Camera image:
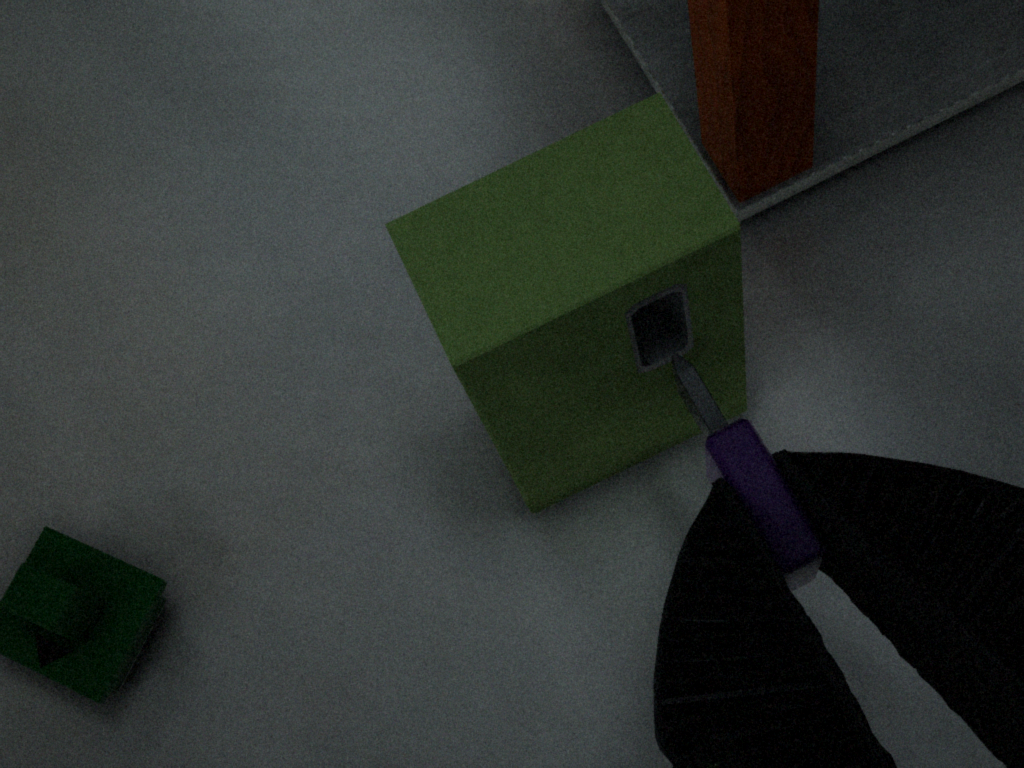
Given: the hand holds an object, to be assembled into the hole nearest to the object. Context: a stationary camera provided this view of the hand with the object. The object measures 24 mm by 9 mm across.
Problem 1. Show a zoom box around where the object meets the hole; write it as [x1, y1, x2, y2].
[430, 140, 920, 630]
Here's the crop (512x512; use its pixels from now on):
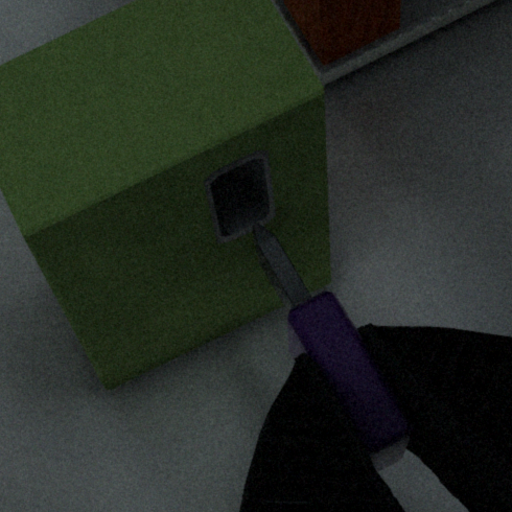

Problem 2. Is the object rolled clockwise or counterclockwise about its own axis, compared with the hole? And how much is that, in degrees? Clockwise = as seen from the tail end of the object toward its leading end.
Counterclockwise, 1°

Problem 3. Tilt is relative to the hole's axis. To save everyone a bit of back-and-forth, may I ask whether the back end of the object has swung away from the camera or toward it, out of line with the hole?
Away

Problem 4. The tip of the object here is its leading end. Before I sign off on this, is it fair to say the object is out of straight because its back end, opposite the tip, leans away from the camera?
Yes

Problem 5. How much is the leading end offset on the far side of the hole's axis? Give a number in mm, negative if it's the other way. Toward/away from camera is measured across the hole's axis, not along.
9.6

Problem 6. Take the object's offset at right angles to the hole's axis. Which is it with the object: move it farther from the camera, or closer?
Move it closer to the camera, 9.6 mm.

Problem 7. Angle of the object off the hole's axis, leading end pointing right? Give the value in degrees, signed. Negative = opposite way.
-2

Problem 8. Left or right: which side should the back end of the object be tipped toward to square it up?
Left

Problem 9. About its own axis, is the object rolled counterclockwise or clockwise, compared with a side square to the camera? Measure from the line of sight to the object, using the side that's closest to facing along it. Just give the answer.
Clockwise

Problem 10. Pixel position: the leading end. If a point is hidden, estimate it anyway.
(255, 230)

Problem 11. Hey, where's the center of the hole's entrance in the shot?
(241, 199)

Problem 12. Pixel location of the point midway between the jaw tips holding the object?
(357, 401)

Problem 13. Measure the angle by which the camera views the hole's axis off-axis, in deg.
67°

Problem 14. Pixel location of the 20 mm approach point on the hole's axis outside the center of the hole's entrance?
(296, 297)

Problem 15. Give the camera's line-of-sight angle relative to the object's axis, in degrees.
73°

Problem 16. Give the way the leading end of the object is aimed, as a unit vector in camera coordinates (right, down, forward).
[-0.45, -0.83, 0.34]

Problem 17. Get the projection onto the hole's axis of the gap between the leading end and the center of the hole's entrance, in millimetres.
2.3 mm

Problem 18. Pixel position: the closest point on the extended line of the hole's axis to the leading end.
(247, 210)

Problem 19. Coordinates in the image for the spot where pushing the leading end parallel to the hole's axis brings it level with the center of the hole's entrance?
(249, 219)

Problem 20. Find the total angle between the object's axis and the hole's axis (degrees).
5°
